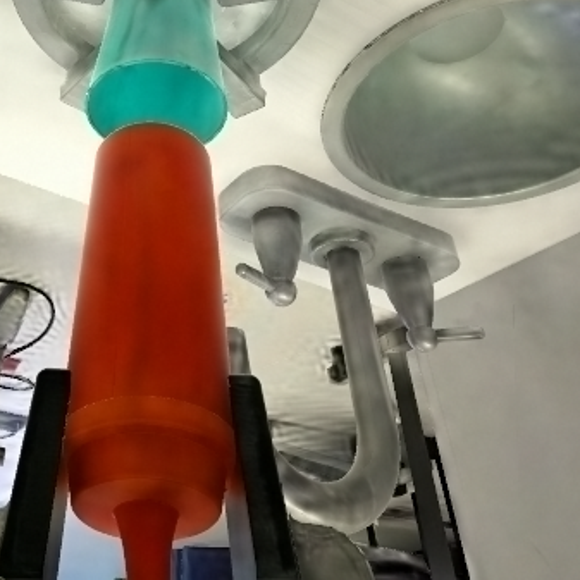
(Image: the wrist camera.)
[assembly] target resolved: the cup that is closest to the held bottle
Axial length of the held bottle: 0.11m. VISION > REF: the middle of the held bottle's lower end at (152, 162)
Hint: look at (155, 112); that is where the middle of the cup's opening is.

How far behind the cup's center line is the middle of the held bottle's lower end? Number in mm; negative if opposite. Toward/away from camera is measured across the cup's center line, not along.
-6
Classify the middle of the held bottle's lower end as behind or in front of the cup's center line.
in front
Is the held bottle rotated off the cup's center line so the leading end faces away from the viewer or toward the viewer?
away
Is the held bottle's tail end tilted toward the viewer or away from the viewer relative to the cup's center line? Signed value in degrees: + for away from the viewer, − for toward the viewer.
-7.3
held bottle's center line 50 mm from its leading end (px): (143, 312)
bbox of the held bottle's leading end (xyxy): [95, 119, 210, 201]
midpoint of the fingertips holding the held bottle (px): (146, 398)
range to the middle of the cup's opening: 20.9 cm
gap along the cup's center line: 26 mm
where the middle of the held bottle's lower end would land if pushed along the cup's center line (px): (156, 100)
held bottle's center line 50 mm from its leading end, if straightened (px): (143, 325)
